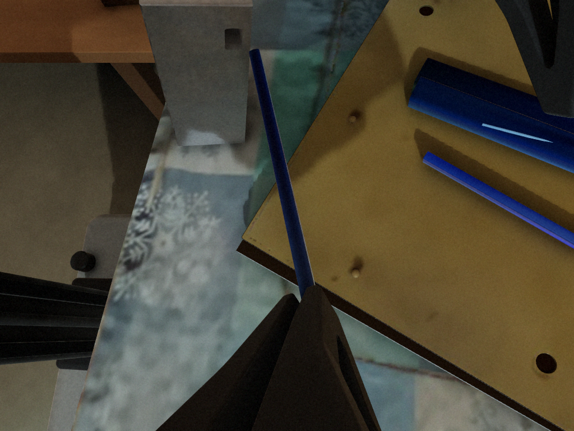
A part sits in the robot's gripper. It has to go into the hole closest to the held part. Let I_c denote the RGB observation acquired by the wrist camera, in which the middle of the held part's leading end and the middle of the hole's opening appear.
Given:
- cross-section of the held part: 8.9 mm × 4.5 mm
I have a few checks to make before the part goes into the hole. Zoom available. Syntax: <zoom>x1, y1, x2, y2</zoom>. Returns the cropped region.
<zoom>190, 0, 330, 140</zoom>
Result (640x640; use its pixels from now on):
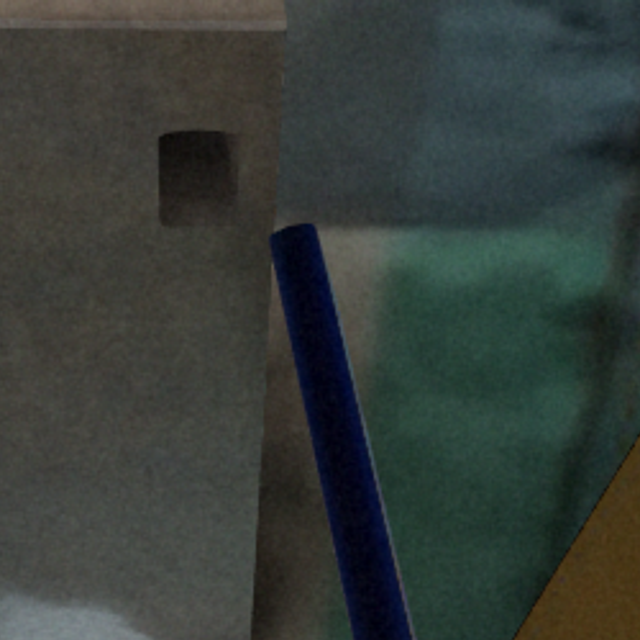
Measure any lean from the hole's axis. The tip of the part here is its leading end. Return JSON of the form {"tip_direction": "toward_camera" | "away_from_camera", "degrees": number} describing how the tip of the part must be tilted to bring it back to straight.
{"tip_direction": "toward_camera", "degrees": 10}
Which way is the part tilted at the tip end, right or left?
Left
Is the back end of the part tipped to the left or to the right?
right
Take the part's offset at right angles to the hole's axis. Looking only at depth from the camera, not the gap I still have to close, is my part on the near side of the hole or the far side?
It's on the far side.
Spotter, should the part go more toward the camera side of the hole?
Yes
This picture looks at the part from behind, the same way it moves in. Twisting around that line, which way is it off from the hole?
Counterclockwise.
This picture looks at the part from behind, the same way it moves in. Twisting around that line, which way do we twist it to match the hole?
Clockwise.
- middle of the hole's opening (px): (198, 180)
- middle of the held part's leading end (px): (301, 264)
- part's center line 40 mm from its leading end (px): (375, 596)
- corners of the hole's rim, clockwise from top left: (157, 129), (240, 129), (237, 226), (159, 227)
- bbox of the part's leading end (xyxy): [265, 217, 336, 309]
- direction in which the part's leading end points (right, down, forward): [-0.19, -0.86, 0.47]
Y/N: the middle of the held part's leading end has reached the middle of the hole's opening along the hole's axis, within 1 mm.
no
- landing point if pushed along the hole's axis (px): (294, 210)
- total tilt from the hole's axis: 11°
